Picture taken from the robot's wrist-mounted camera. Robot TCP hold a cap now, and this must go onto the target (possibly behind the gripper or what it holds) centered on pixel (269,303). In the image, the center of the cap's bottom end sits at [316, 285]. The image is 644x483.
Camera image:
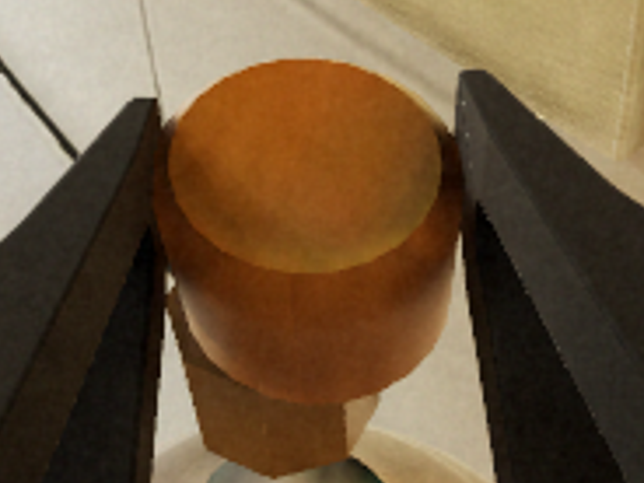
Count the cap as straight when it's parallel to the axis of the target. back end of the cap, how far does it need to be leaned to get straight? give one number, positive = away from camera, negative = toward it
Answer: +9°

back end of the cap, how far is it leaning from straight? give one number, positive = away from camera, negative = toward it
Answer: -9°

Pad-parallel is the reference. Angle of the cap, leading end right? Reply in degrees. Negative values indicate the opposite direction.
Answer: -2

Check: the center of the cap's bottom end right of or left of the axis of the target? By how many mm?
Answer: 6.2 mm right

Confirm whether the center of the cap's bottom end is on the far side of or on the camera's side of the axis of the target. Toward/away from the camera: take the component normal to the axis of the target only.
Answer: camera's side

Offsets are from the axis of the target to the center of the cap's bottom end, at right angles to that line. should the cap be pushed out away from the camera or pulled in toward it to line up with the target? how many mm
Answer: pushed out away from the camera, 3.1 mm

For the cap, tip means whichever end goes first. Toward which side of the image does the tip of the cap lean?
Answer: Left

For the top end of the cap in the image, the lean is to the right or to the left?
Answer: right

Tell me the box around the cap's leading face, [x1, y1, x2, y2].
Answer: [181, 180, 451, 404]

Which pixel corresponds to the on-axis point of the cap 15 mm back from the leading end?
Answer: [318, 224]

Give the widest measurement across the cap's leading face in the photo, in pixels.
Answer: 270

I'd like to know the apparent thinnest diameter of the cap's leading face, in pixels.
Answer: 223

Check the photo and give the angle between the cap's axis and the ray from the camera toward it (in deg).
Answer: 29

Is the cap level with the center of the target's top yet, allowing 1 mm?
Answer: no

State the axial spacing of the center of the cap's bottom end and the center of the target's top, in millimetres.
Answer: 7.0

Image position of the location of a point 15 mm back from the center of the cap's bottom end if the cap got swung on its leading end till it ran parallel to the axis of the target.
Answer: [310, 209]

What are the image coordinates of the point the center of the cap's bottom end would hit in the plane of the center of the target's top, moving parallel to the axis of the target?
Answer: [318, 317]
